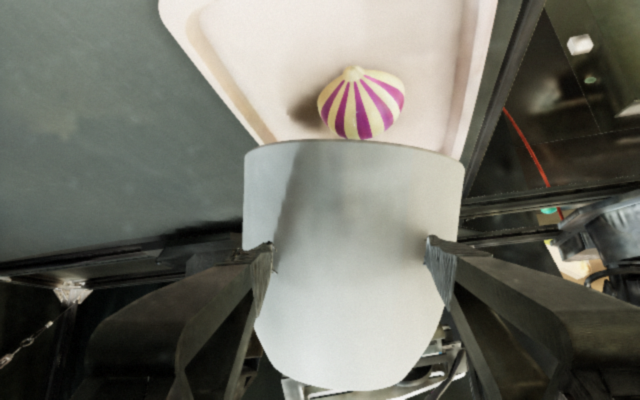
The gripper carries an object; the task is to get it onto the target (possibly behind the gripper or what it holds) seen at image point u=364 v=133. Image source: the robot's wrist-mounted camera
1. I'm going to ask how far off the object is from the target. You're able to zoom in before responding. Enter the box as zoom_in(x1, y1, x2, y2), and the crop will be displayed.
zoom_in(200, 10, 520, 330)
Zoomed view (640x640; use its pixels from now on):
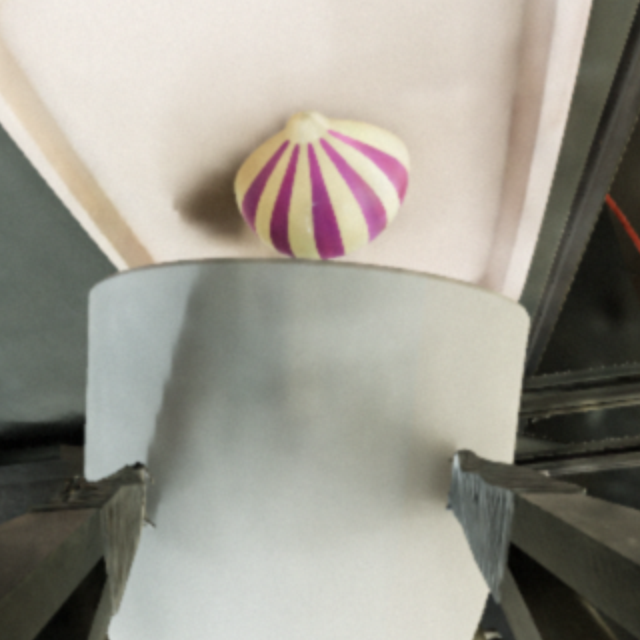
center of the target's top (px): (329, 247)
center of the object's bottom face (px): (303, 314)
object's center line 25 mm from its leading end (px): (297, 398)
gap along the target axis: 23.1 mm
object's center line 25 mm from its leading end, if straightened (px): (311, 392)
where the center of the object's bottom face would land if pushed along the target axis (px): (295, 249)
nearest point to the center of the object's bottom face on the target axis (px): (338, 312)

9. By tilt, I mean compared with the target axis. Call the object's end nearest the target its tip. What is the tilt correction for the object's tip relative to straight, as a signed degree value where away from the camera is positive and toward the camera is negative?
+15°

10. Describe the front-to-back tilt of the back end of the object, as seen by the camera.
Leaning away from the camera

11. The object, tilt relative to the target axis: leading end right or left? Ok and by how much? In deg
10° right

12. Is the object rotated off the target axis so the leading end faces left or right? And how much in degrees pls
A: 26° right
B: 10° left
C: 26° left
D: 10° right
D
